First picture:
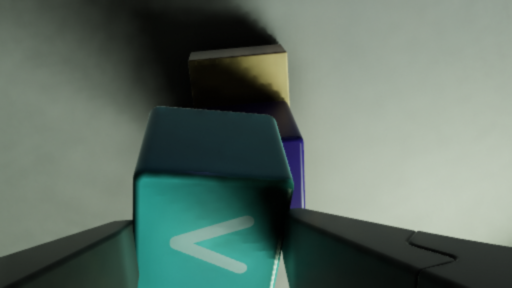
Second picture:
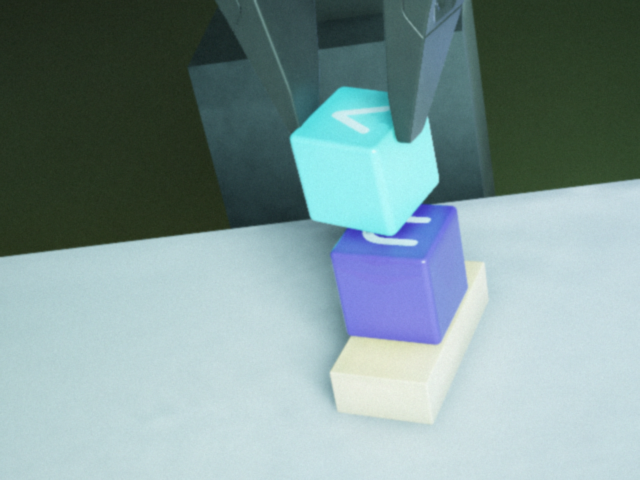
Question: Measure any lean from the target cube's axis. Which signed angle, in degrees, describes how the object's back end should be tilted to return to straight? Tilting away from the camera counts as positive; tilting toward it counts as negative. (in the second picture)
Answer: +4°
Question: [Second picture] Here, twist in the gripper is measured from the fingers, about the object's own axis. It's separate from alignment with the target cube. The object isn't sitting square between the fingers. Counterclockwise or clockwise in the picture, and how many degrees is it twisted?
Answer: Clockwise, 8°
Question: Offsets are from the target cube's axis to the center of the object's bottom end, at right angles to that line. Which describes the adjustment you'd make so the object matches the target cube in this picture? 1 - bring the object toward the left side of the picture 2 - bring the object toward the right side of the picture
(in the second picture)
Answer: 2
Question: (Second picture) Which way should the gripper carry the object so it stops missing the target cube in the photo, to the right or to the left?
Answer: It should carry it to the right.
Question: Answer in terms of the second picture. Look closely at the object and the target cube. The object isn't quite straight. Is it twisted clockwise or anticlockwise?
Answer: clockwise
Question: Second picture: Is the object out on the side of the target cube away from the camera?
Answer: Yes
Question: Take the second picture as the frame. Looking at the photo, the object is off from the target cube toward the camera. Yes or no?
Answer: No
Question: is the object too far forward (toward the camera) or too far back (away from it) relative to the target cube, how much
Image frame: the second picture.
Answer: too far back, 13.8 mm
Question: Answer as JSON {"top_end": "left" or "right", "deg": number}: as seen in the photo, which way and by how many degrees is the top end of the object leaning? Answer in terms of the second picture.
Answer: {"top_end": "left", "deg": 2}
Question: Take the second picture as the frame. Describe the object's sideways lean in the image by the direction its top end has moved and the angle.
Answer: Left, 2°
